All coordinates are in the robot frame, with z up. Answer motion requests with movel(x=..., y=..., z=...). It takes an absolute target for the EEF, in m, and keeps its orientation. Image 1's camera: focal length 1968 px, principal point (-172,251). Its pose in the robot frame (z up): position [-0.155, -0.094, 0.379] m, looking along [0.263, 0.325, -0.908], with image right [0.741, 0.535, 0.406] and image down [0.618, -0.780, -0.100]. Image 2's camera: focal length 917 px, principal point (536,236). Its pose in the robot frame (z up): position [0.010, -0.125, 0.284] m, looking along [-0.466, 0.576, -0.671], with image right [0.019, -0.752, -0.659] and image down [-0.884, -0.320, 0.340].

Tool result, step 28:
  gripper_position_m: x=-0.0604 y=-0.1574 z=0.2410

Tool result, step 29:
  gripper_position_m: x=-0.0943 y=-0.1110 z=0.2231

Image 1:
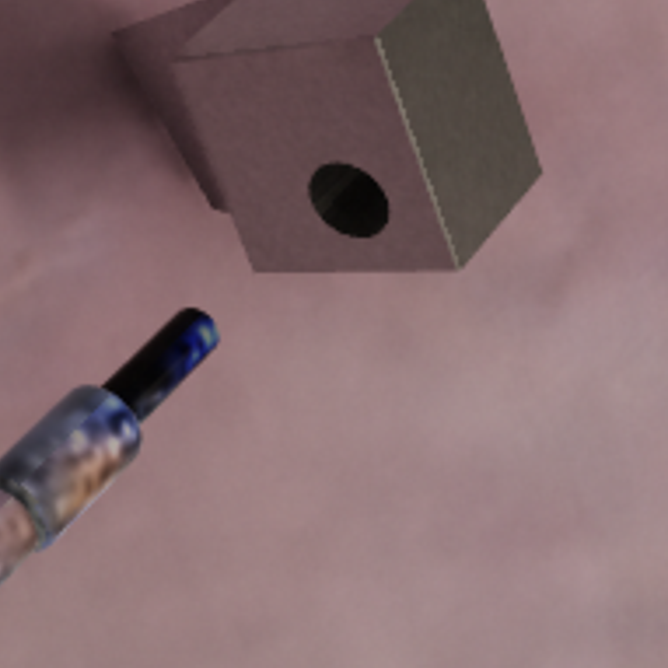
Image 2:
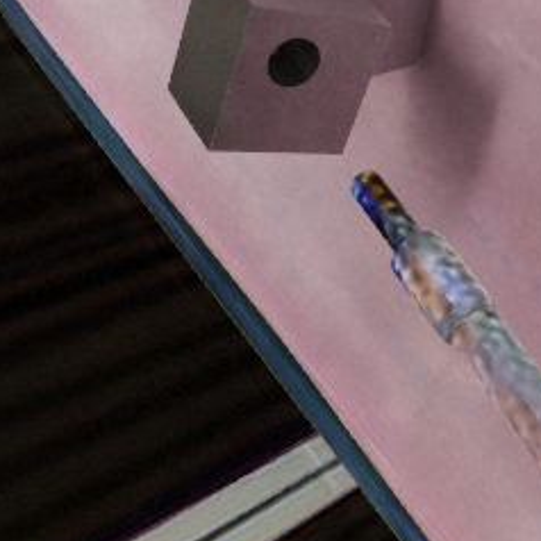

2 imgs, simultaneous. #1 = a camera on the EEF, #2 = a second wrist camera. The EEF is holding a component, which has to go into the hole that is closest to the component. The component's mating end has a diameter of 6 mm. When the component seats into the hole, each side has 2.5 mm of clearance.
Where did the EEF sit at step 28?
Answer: x=-0.0604 y=-0.1574 z=0.2410
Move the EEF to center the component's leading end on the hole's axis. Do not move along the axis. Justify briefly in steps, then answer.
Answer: Now at x=-0.0943 y=-0.1110 z=0.2231
Move by x=0.0033 y=-0.0014 z=-0.0019
x: -0.0943 + 0.0033 = -0.0910
y: -0.1110 - 0.0014 = -0.1124
z: 0.2231 - 0.0019 = 0.2212
Final answer: movel(x=-0.0910, y=-0.1124, z=0.2212)
